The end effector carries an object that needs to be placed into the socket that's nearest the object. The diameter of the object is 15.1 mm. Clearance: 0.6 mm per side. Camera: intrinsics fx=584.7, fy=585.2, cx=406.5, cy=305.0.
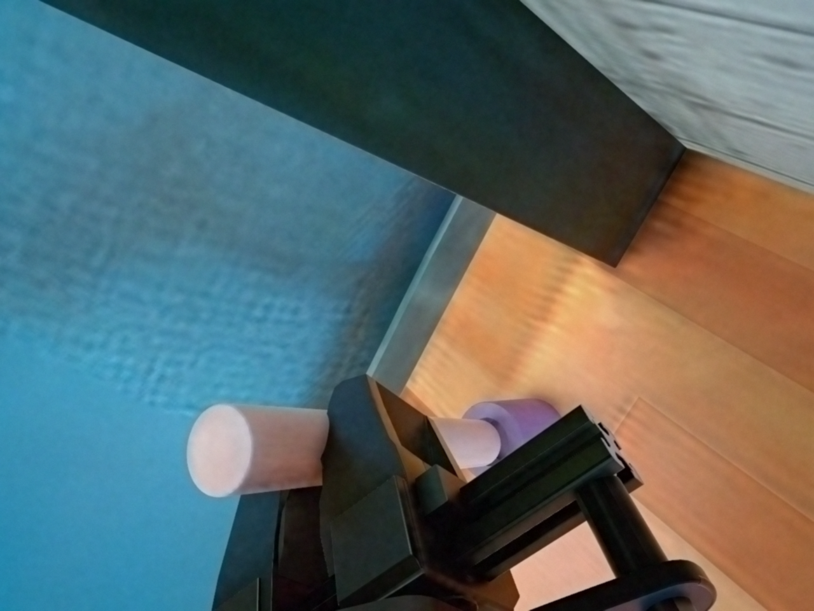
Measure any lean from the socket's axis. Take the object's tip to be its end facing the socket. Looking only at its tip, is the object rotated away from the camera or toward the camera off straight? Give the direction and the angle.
Away from the camera, 14°

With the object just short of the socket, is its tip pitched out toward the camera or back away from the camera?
Back away from the camera

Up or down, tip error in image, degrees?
Down 3°

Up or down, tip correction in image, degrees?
Up 3°

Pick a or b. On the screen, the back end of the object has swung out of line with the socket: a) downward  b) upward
b
